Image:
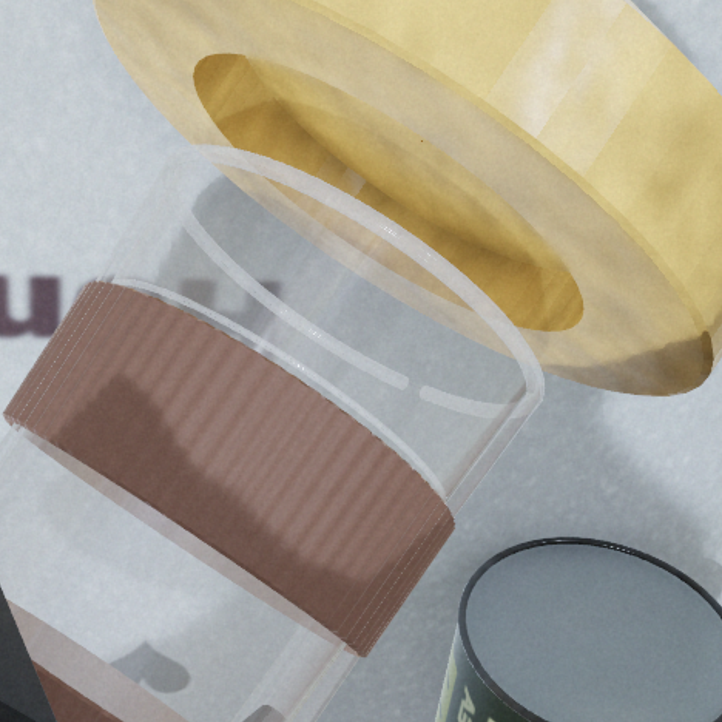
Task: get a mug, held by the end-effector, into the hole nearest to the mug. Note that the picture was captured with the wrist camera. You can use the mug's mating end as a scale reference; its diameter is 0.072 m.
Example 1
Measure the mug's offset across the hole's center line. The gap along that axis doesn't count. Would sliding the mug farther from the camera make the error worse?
Yes
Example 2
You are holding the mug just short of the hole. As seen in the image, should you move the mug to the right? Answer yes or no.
No
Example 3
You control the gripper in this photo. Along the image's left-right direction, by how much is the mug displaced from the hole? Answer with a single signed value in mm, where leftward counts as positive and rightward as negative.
-3.3 mm
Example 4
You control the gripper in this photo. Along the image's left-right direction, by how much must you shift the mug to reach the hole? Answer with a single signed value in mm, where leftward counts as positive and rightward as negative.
+3.3 mm
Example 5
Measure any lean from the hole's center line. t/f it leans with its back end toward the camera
true
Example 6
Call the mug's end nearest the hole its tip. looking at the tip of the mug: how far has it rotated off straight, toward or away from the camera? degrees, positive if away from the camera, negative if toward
+5°
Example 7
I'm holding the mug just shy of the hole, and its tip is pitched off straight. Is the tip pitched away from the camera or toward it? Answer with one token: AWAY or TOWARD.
AWAY
